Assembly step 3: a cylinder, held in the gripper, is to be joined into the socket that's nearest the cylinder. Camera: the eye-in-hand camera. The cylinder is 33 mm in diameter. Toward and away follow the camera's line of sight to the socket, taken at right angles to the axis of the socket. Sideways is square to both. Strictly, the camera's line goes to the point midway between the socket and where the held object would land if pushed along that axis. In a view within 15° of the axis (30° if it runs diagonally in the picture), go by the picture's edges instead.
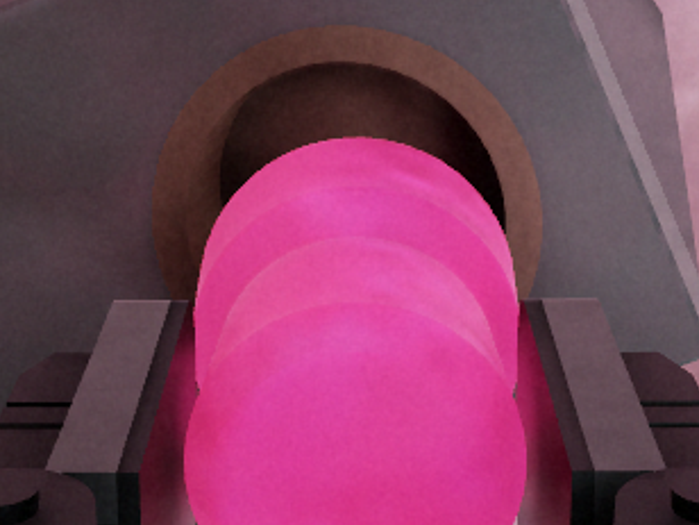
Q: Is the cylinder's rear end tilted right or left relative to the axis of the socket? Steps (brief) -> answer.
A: Leading end at (357,281)
30 mm back along its center line: (356,397)
If it were straight, that would be at (311,371)
The difference has a component of 52.2 px right
At about 11.15 px/mm, that's 52.2 / 11.15 = 4.7 mm
Its rear end leans asin(4.7 / 30) = 9° that way, so its leading end points left
=> Right
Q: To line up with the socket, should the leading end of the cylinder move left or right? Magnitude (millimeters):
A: Left, 4.5 mm
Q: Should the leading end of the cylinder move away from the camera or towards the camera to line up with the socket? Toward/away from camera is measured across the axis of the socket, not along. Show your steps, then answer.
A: Leading end at (357,281), socket at (343,221)
Gap along the axis ≈ 8.2 mm
Pushed straight in, it lands at (367,262)
Its miss has a component of 23.4 px away from the camera
Scale that way ≈ 8.7 px/mm
Offset = 23.4 / 8.7 = 2.7 mm
=> Towards
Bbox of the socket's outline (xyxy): [186, 61, 505, 377]
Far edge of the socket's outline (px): (268,355)
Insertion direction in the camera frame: [0.14, -0.16, 0.98]
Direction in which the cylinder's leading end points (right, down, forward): [0.00, -0.24, 0.97]
